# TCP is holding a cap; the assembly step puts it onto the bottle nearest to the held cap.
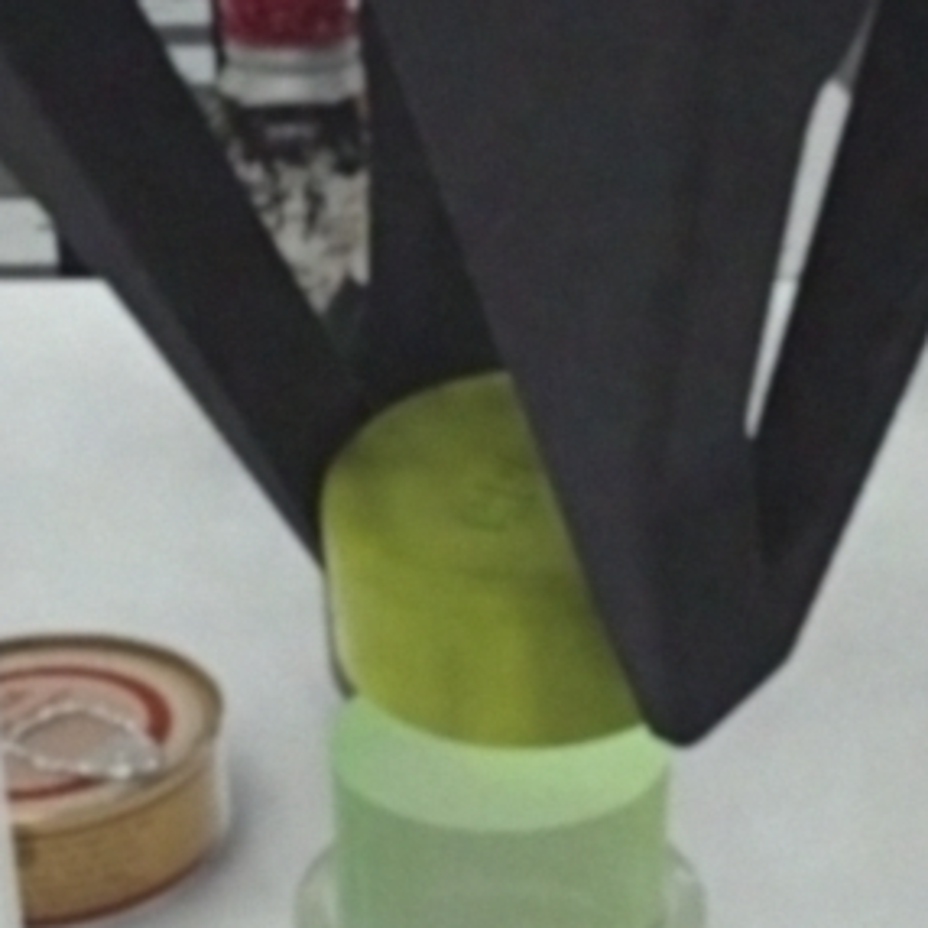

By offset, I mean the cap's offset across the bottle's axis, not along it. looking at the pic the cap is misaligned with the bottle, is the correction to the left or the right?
to the left

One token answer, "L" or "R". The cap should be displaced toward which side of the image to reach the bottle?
L

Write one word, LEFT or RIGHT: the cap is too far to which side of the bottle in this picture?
RIGHT

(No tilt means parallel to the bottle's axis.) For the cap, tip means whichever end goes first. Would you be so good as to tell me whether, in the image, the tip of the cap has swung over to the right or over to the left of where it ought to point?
It has swung 2° over to the right.

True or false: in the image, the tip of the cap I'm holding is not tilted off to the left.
True

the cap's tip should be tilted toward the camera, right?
yes

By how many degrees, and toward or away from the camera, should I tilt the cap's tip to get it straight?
10 degrees, toward the camera.

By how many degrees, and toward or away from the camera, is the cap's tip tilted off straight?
10 degrees, away from the camera.

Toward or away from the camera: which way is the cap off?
Away from the camera

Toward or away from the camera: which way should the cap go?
Toward the camera
